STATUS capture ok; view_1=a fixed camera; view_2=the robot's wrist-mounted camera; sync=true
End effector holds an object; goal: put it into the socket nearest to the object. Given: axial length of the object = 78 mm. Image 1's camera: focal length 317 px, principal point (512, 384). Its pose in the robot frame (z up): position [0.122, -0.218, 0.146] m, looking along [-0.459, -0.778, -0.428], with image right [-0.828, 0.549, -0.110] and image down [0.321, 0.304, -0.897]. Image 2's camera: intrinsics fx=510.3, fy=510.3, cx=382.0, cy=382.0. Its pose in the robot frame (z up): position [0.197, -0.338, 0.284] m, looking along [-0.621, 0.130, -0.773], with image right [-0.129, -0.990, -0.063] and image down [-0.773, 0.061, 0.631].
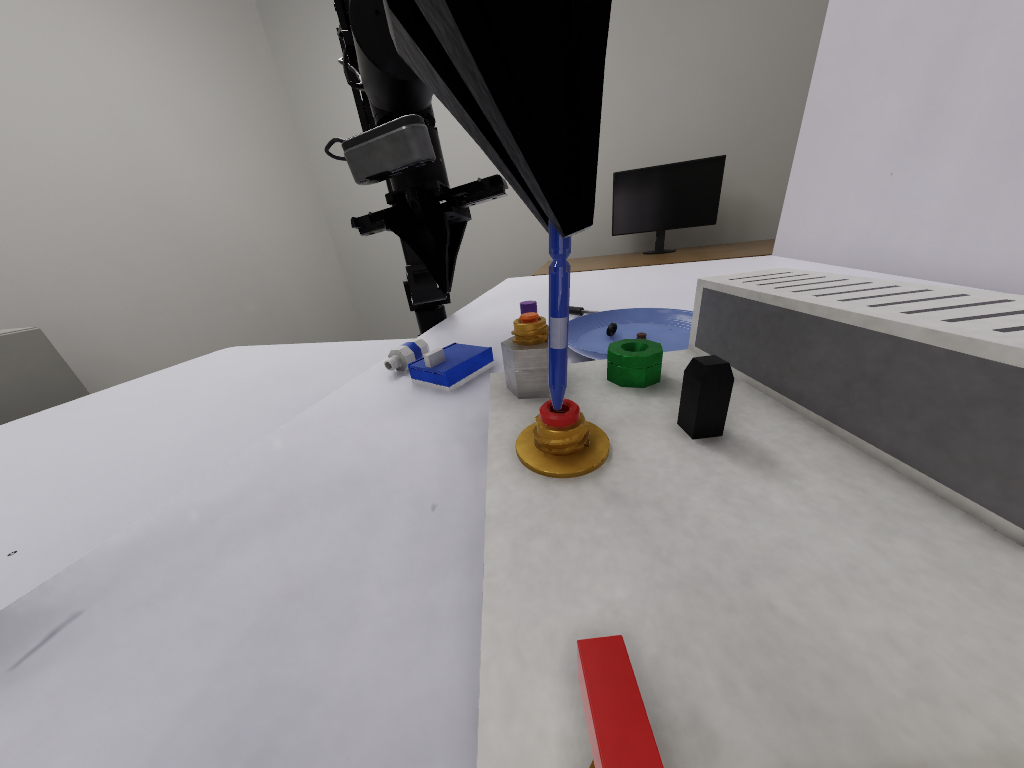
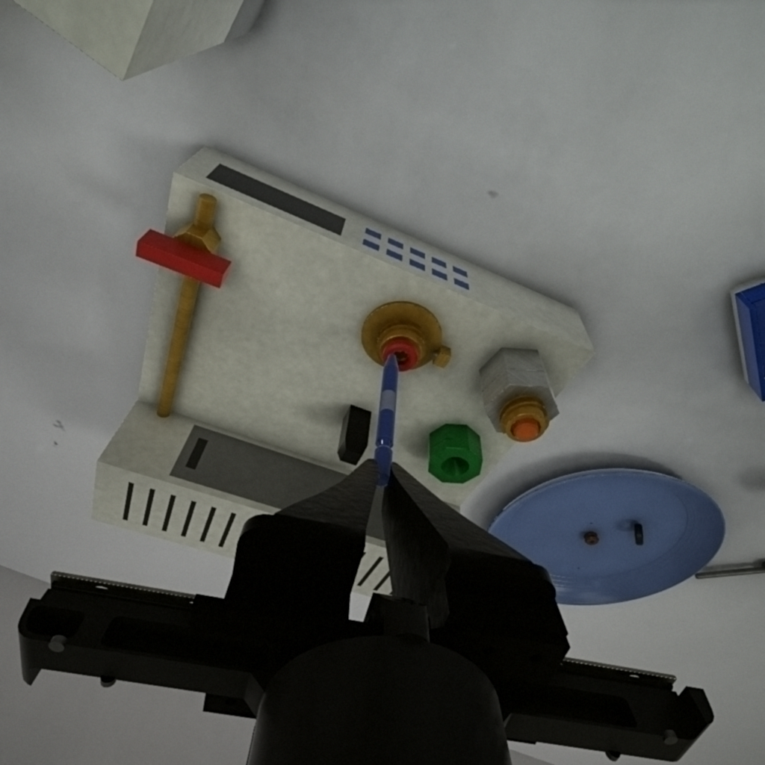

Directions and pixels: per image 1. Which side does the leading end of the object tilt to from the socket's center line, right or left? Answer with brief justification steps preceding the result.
Leading end at (557, 408)
50 mm back along its center line: (559, 288)
If it were straight, that would be at (550, 289)
The difference has a component of 8.8 px right
At about 2.77 px/mm, that's 8.8 / 2.77 = 3.2 mm
Its rear end leans asin(3.2 / 50) = 4° that way, so its leading end points left
=> Left

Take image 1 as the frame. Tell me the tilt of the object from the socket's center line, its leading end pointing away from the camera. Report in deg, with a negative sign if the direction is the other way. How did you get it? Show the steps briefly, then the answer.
If it were straight, the object would be seen about 60° from end-on
It's seen about 61° from end-on
Its rear end leans 61 - 60 = 1° farther from the camera, so its leading end points closer to the camera
=> -1

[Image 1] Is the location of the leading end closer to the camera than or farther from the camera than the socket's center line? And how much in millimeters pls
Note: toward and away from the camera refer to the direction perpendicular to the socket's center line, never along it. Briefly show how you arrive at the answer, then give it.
Image 1: leading end at (557, 408), socket at (559, 406)
Image 2: leading end at (392, 356), socket at (400, 359)
Let g be the gap along the axis, d the offset away from image 1's camera, and s the offset to the right in image 1
s ≈ -0.9 mm
In image 1 it looks -0.7 mm out along the axis: 0.86 g + 0.5 d = -0.7
In image 2 it looks -4.1 mm across the axis (right is positive): 0.86 d - 0.51 s = -4.1
Solving: g = 2.3 mm, d = -5.3 mm
=> 5.3 mm closer
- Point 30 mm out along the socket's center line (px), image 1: (555, 343)
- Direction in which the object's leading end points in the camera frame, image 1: [0.04, 0.91, 0.41]
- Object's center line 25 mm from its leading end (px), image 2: (389, 390)
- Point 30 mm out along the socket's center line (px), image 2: (397, 397)
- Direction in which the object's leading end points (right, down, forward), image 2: [0.07, -0.68, 0.73]
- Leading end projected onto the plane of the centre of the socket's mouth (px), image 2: (392, 353)
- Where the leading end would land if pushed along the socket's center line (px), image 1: (557, 413)
